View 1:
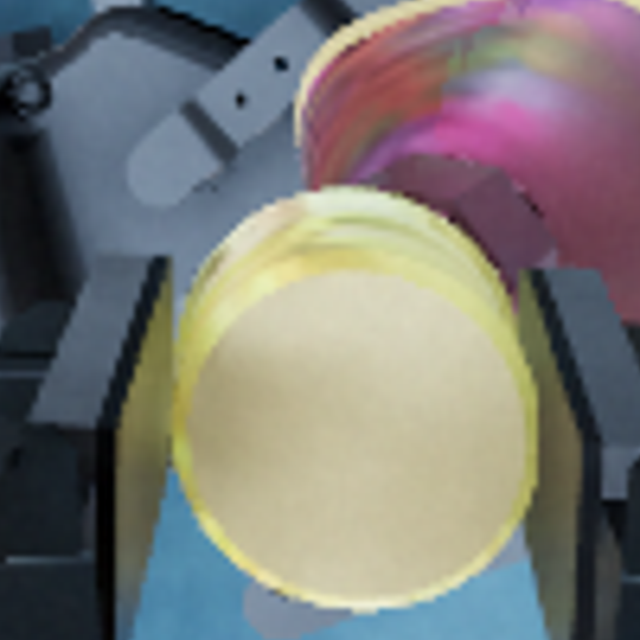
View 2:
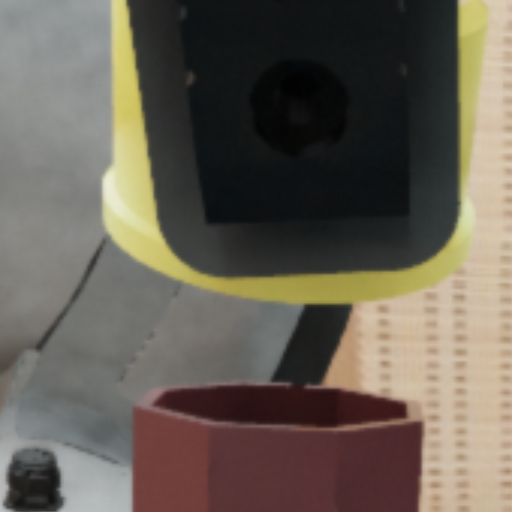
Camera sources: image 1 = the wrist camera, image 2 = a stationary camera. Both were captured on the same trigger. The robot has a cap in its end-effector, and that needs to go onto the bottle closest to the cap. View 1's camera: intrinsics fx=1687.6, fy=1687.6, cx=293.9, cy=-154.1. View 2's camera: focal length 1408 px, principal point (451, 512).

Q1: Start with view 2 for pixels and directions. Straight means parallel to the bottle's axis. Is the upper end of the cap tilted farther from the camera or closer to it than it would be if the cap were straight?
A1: closer
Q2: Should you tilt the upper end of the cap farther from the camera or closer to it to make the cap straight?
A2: farther
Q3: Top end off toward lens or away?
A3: toward
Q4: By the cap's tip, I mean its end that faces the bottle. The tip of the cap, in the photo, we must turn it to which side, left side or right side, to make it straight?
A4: right
